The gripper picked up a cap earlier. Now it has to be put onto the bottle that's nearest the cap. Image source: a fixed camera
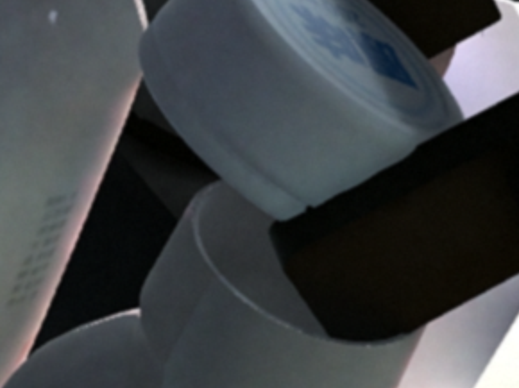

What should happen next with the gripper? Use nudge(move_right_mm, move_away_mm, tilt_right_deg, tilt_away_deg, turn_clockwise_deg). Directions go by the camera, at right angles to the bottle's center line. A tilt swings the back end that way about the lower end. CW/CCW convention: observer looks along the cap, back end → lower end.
nudge(11.9, -7.3, -13, -7, 0)
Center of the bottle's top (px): [312, 258]
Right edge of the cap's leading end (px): [388, 236]
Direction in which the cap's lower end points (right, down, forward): [-0.64, 0.68, 0.36]
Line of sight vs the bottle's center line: 59 degrees
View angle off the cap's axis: 69 degrees
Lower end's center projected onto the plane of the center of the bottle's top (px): [241, 189]
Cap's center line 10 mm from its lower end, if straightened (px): [298, 72]
